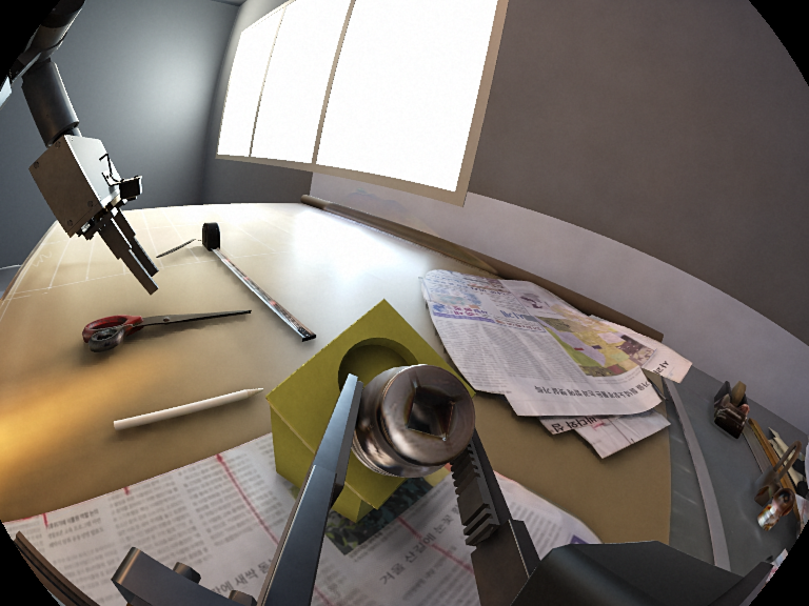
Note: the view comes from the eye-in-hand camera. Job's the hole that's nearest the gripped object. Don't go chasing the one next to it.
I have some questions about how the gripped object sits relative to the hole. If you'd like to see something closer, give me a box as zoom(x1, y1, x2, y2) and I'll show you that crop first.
zoom(140, 246, 500, 606)
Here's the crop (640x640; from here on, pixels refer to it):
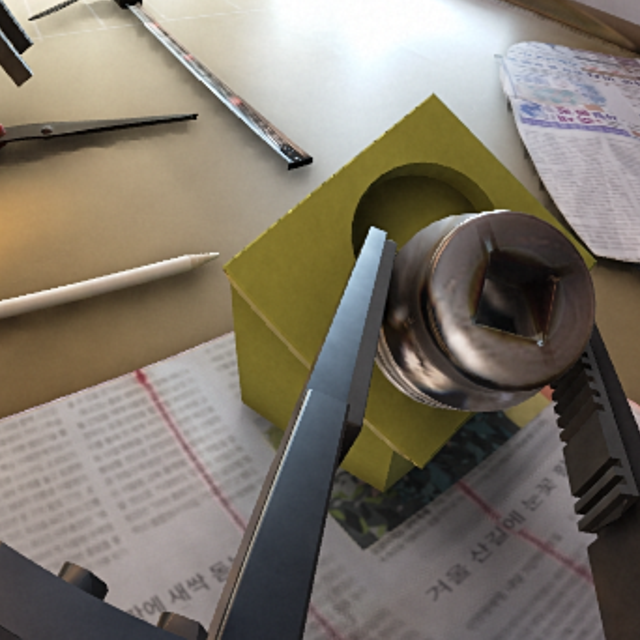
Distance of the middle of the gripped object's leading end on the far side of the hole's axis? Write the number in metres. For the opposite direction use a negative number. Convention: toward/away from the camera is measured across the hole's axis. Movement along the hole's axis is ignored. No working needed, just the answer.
-0.0120
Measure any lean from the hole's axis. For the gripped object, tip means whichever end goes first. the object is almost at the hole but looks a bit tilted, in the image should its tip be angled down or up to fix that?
its tip should be angled up.
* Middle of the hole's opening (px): [430, 236]
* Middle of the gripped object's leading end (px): [452, 321]
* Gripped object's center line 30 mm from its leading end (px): [500, 304]
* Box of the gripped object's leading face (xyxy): [364, 238, 532, 408]
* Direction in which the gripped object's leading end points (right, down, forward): [-0.34, 0.46, 0.82]
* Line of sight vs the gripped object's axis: 19°
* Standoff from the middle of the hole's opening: 0.0188 m
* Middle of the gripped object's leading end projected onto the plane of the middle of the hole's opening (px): [431, 326]
